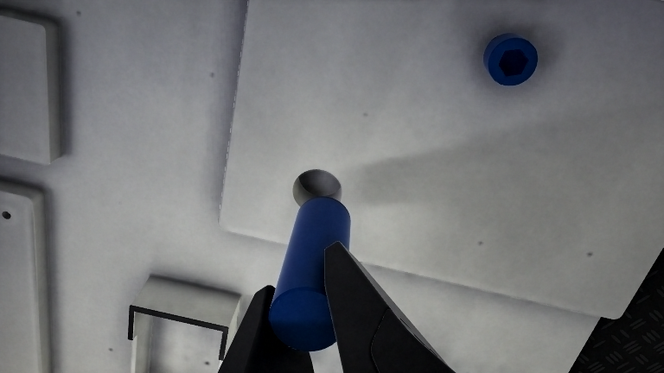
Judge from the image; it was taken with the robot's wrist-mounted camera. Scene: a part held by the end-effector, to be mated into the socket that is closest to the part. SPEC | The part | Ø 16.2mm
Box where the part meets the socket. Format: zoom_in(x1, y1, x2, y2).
zoom_in(150, 73, 450, 373)
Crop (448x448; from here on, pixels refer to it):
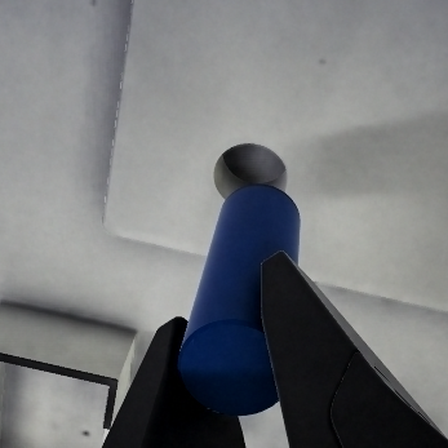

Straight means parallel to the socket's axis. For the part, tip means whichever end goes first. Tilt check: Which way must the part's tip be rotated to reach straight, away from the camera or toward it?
The tip must be rotated 5° toward the camera.

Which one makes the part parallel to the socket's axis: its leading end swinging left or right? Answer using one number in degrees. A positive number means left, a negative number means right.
-1

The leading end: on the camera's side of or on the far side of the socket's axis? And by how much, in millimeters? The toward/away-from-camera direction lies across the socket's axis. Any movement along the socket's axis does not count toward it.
Camera's side, 3.2 mm
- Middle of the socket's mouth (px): [250, 177]
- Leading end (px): [259, 220]
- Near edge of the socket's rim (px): [257, 144]
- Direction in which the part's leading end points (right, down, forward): [0.06, -0.37, 0.93]
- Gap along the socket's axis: 23.6 mm
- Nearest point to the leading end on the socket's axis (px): [237, 230]
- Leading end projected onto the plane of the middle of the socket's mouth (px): [270, 169]
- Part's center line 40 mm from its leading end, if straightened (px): [234, 350]
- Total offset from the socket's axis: 5.1 mm
